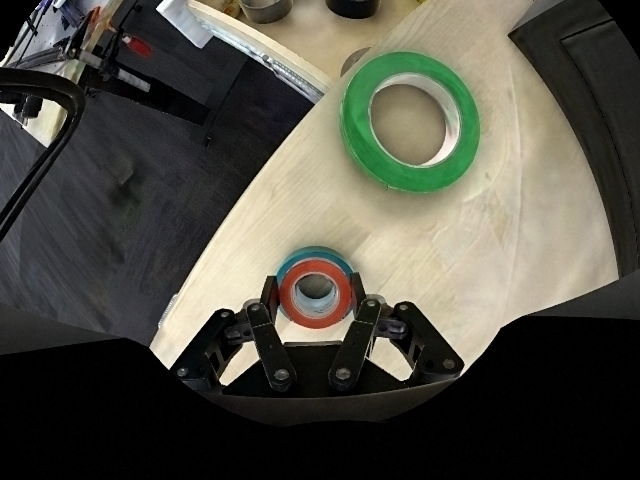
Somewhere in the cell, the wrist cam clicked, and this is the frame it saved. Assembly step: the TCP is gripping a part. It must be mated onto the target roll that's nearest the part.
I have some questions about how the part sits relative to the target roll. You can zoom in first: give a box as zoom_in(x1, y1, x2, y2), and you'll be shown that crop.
zoom_in(230, 210, 400, 380)
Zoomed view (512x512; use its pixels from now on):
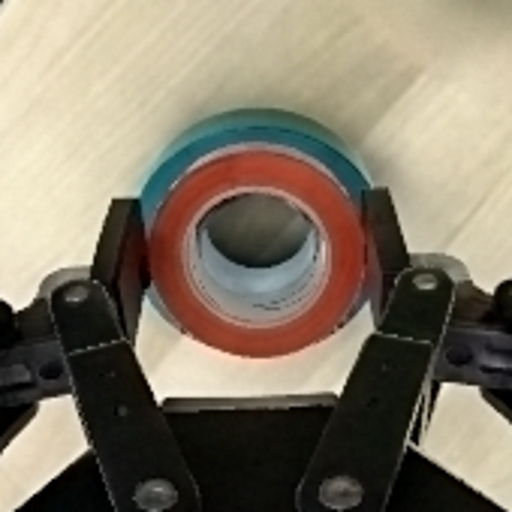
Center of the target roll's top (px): [257, 250]
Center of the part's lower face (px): [257, 238]
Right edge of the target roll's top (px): [386, 253]
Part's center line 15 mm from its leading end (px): [256, 252]
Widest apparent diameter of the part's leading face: 199 px
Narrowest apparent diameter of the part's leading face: 188 px
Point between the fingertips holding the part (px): [256, 219]
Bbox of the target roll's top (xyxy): [129, 127, 387, 357]
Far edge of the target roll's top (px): [253, 357]
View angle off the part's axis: 14°
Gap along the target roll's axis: 9.2 mm
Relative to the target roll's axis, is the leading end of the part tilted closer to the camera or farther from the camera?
Farther
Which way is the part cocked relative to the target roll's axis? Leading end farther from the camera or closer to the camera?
Farther
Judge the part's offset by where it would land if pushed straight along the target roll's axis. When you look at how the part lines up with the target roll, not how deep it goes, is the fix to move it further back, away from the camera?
Yes
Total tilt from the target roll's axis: 12°
